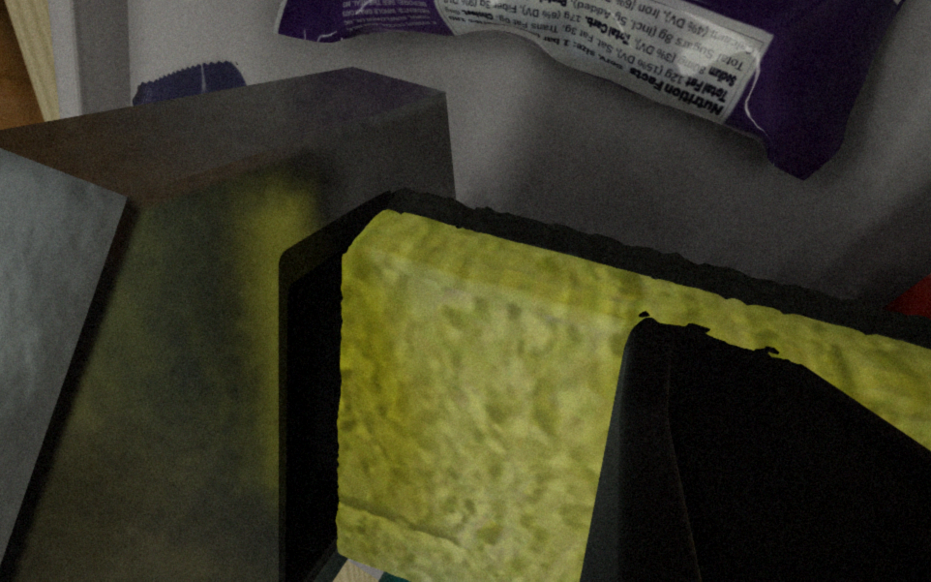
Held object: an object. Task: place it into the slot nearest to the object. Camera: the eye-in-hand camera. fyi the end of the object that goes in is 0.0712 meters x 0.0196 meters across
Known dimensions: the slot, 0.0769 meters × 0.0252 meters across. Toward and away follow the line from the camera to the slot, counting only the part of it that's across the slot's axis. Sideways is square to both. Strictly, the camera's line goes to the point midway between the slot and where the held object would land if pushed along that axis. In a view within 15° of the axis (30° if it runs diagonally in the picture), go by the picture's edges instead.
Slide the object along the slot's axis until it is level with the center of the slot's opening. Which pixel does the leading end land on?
(331, 378)
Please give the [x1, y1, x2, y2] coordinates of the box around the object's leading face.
[327, 205, 384, 520]
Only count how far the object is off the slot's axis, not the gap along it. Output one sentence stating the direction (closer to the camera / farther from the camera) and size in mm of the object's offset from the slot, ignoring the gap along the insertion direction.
The object is 10 mm closer to the camera.
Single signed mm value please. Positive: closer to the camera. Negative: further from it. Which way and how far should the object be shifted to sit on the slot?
-10
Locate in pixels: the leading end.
(353, 388)
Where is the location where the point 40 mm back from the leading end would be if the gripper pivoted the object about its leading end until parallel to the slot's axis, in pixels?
(577, 486)
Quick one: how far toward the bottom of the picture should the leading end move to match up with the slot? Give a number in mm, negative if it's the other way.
8
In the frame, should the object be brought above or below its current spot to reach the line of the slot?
Below
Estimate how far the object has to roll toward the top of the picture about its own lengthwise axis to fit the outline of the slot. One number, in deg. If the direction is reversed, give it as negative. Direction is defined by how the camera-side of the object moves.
4
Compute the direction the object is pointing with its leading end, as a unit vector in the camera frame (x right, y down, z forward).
[-0.95, -0.26, 0.15]
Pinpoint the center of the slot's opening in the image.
(330, 430)
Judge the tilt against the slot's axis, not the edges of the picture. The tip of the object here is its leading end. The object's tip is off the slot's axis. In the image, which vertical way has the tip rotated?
Down
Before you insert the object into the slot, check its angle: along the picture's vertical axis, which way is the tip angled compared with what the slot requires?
Down
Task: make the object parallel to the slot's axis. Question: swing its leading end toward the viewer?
No
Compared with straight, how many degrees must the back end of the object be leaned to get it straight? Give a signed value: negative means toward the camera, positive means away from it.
-5°
